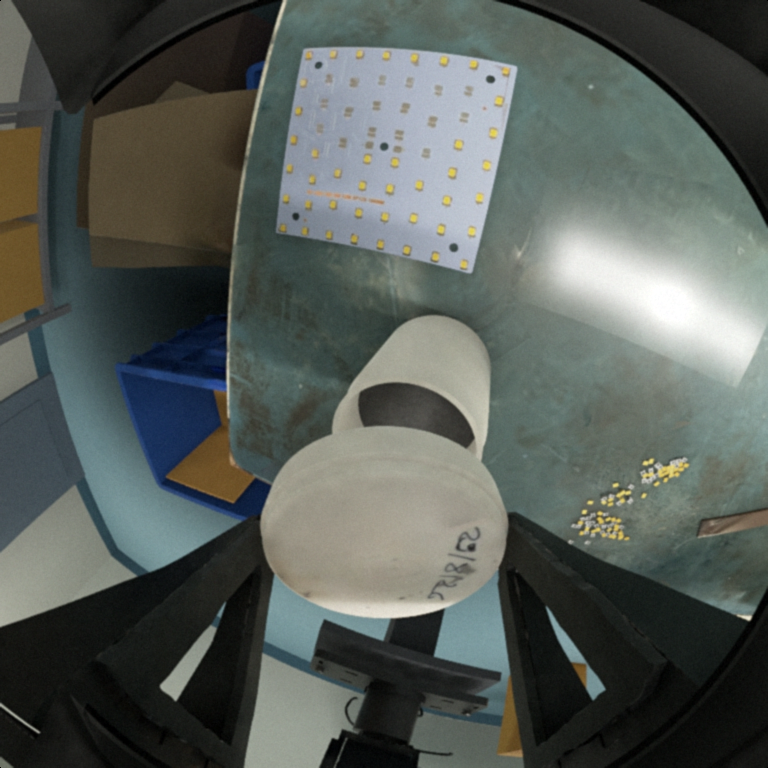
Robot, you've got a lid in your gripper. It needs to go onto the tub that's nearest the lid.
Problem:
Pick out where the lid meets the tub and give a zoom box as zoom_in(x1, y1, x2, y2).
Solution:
zoom_in(210, 260, 570, 620)
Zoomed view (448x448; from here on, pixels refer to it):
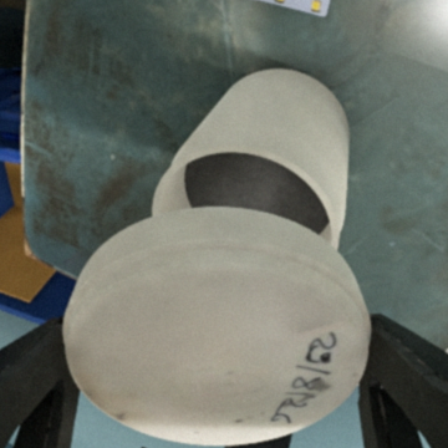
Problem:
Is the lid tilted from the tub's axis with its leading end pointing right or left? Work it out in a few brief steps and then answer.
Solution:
Leading end at (217, 322)
10 mm back along its center line: (216, 358)
If it were straight, that would be at (203, 356)
The difference has a component of 12.9 px right
At about 4.91 px/mm, that's 12.9 / 4.91 = 2.6 mm
Its back end leans asin(2.6 / 10) = 15° that way, so its leading end points left
=> Left
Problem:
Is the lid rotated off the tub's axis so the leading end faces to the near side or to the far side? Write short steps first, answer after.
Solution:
Leading end at (217, 322)
10 mm back along its center line: (216, 358)
If it were straight, that would be at (203, 356)
The difference has a component of 2.1 px to the near side
At about 2.8 px/mm, that's 2.1 / 2.8 = 0.8 mm
Its back end leans asin(0.8 / 10) = 5° that way, so its leading end points to the far side
=> Far side
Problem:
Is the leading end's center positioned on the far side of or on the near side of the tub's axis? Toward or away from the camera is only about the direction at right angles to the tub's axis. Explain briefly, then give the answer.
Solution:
Leading end at (217, 322), tub at (241, 232)
Gap along the axis ≈ 33.6 mm
Pushed straight on, it lands at (251, 234)
Its miss has a component of 2.1 px to the near side
Scale that way ≈ 2.84 px/mm
Offset = 2.1 / 2.84 = 0.7 mm
=> Near side
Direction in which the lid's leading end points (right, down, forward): [0.01, -0.46, 0.89]
